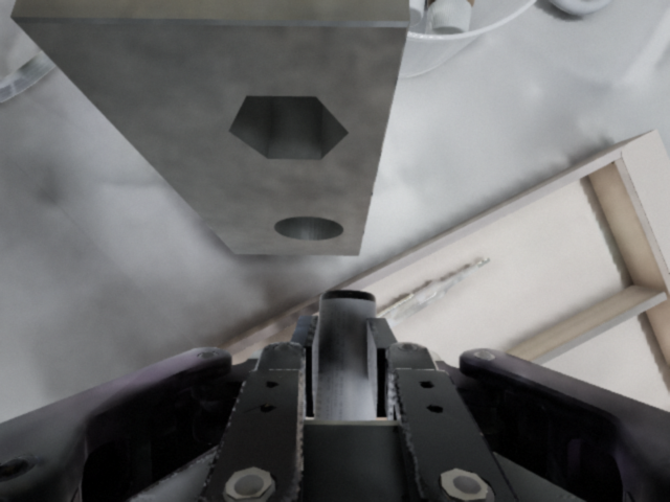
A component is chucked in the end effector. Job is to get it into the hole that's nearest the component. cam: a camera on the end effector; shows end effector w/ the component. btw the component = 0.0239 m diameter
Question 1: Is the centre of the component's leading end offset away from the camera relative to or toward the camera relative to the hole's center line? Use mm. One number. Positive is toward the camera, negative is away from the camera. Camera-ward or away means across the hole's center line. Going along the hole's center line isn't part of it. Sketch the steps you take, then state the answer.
Leading end at (348, 294), hole at (309, 229)
Gap along the axis ≈ 25.8 mm
Pushed straight in, it lands at (348, 236)
Its miss has a component of 5.7 px away from the camera
Scale that way ≈ 0.77 px/mm
Offset = 5.7 / 0.77 = 7.4 mm
Answer: -7.4
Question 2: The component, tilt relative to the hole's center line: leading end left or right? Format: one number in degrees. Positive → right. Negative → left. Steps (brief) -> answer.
Leading end at (348, 294)
30 mm back along its center line: (346, 368)
If it were straight, that would be at (347, 368)
The difference has a component of 1.4 px left
At about 2.5 px/mm, that's 1.4 / 2.5 = 0.6 mm
Its rear end leans asin(0.6 / 30) = 1° that way, so its leading end points right
Answer: 1
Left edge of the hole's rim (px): (274, 228)
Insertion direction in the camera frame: [0.02, -0.96, 0.29]
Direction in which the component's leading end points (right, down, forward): [0.04, -0.96, 0.28]
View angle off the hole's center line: 70°
